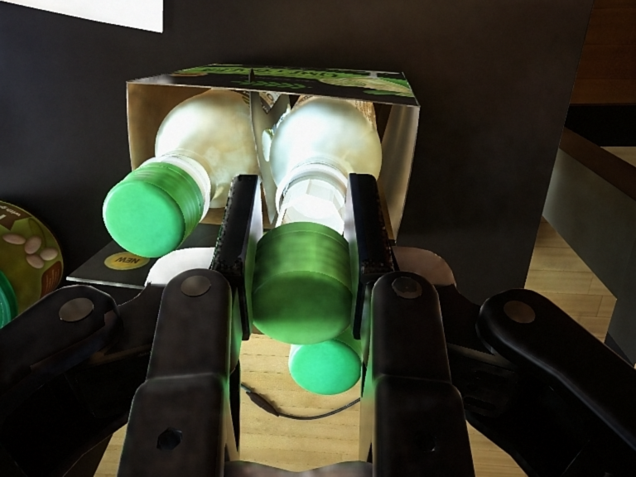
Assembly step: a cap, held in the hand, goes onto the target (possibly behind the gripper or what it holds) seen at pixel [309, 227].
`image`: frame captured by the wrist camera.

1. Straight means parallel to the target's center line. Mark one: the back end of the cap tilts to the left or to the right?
right

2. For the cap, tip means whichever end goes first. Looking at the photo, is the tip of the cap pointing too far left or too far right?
It's pointing too far left.

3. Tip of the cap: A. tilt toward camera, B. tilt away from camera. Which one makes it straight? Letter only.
B

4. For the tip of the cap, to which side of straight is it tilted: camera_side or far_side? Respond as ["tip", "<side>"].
["tip", "camera_side"]

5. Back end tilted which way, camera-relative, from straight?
Away from the camera.
